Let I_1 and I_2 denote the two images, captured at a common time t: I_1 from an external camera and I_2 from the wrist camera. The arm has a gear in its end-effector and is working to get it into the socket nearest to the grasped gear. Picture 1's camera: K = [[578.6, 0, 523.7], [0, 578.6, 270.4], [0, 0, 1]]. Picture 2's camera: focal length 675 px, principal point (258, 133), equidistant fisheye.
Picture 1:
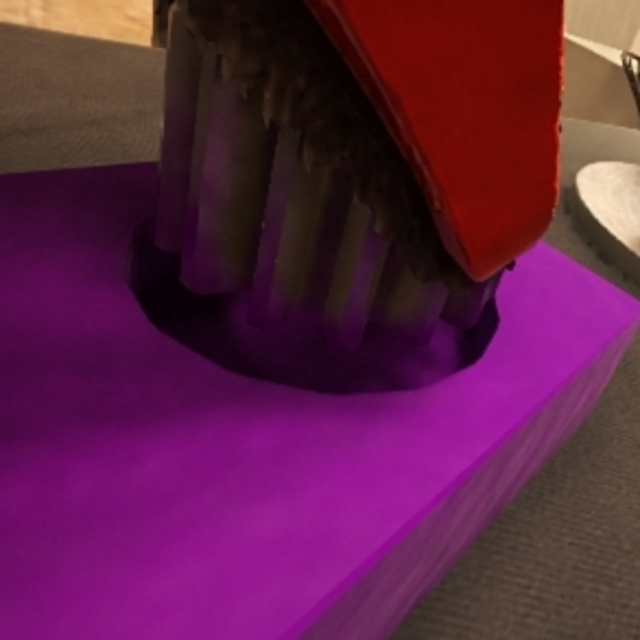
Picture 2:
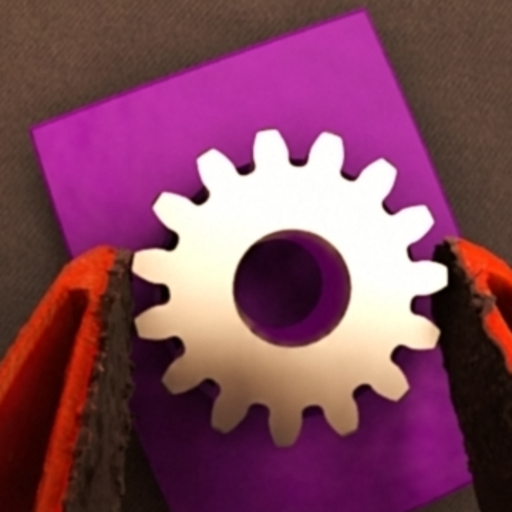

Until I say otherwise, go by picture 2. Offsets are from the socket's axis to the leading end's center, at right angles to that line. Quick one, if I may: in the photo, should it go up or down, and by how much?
Down, 1 mm
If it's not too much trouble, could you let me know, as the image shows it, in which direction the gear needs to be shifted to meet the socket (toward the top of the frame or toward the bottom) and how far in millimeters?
Toward the bottom of the frame, 1 mm
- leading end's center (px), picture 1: (342, 246)
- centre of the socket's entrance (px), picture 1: (334, 269)
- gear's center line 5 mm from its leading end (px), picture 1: (350, 213)
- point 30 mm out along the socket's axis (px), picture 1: (389, 41)
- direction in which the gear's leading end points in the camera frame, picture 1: [-0.35, 0.82, 0.45]
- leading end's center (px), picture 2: (277, 283)
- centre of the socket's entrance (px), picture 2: (287, 289)
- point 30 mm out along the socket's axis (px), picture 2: (307, 298)
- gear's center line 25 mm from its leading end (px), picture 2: (292, 287)
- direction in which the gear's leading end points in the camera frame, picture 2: [-0.05, 0.20, 0.98]
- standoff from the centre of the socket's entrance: 2 mm
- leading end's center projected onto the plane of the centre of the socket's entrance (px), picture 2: (276, 282)
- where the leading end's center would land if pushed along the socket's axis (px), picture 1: (338, 261)
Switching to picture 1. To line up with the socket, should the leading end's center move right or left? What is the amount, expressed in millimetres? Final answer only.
0 mm
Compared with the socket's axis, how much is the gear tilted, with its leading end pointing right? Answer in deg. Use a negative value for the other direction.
0
